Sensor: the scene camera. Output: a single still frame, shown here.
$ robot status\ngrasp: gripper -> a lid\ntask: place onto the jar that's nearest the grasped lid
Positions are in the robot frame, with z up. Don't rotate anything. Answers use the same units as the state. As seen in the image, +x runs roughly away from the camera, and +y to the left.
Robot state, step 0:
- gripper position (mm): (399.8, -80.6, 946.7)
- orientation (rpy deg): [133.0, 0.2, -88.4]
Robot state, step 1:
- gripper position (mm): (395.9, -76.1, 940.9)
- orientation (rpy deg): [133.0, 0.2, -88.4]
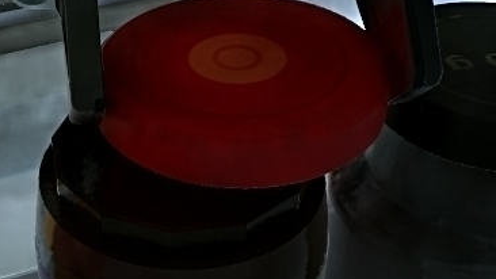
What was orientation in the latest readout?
[133.0, 0.2, -88.4]
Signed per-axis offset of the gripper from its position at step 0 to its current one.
(-3.9, 4.5, -5.8)
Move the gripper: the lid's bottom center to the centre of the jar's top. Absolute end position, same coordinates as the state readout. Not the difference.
(387.4, -62.6, 935.8)
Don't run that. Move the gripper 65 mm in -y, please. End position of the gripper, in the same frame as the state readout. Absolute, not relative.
(395.9, -141.1, 940.9)
